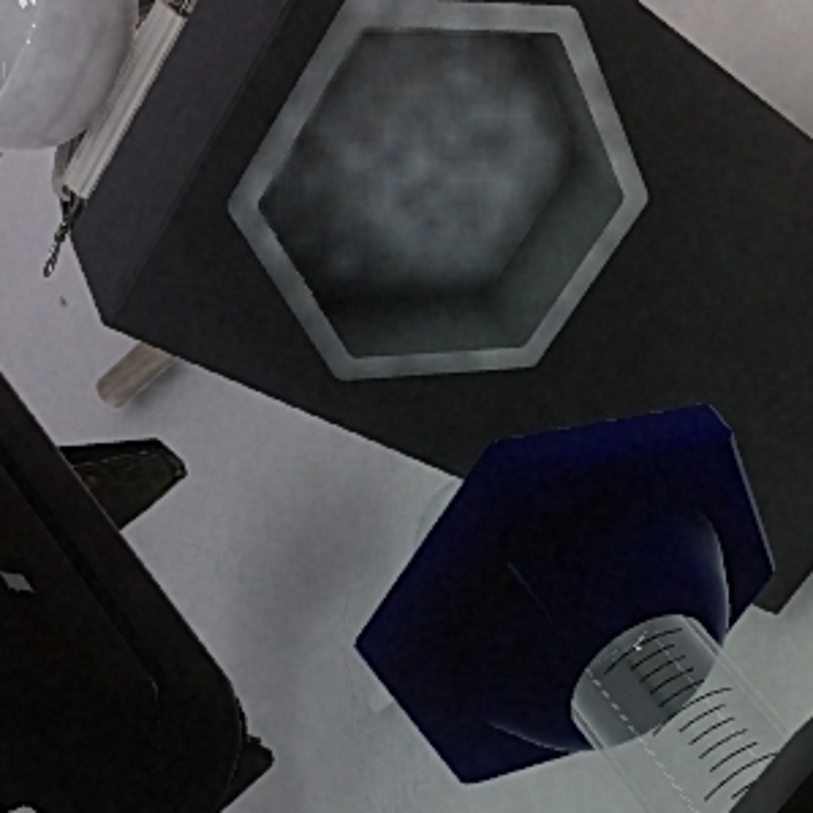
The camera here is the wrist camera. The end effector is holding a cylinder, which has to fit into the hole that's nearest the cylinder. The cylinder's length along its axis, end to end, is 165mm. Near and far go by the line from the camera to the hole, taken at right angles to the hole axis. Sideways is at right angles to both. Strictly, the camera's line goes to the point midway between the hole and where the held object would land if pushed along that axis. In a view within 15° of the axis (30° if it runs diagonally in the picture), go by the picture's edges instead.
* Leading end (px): (571, 590)
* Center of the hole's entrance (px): (451, 202)
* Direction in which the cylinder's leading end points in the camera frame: [-0.53, -0.63, 0.57]
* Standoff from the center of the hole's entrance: 89.2 mm
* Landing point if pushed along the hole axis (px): (364, 282)
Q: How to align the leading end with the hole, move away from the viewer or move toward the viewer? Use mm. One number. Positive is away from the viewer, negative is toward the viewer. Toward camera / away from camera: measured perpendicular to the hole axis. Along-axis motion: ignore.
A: -2.1
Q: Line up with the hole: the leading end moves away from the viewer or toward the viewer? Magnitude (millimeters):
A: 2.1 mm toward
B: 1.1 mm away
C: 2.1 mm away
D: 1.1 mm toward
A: A
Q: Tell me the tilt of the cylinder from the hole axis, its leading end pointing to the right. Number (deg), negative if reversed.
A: -3
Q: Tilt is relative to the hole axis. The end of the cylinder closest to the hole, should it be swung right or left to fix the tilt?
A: It should be swung right.
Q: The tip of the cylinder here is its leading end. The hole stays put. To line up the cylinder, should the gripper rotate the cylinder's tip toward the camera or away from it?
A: Rotate the tip 7° away from the camera.
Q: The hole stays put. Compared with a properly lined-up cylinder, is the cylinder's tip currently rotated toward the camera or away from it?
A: The tip is rotated 7° toward the camera.
